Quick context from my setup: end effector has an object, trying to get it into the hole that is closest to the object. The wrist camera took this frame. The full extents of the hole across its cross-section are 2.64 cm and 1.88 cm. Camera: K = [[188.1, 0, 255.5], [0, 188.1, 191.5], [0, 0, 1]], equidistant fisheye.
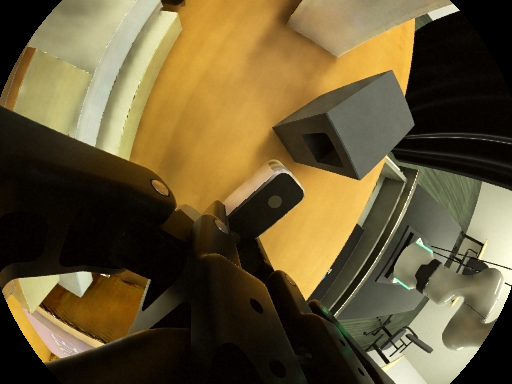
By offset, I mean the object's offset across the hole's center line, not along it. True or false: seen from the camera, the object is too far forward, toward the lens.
True

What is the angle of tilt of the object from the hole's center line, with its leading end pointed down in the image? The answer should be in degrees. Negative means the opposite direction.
-4

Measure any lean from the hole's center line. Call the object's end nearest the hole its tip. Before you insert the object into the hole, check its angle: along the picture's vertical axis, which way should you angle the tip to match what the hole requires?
Down

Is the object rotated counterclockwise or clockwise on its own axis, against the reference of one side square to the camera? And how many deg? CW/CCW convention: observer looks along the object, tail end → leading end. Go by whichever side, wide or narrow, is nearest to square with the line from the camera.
20 degrees clockwise

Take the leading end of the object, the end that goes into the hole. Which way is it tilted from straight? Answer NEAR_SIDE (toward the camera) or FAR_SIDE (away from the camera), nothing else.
NEAR_SIDE

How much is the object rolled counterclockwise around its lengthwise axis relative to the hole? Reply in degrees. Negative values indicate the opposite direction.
0

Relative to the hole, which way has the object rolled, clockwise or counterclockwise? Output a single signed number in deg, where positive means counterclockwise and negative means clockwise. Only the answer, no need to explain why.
0

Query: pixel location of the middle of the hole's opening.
[321, 149]

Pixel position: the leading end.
[290, 173]

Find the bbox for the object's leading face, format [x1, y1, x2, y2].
[275, 156, 309, 193]

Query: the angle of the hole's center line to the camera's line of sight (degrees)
66

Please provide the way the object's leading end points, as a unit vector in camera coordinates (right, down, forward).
[0.73, -0.65, -0.18]

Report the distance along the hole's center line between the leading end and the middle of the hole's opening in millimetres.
20.2 mm

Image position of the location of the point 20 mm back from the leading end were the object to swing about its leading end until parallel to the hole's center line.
[255, 199]

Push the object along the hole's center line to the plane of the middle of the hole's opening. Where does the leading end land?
[322, 148]

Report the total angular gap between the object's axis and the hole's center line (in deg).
11
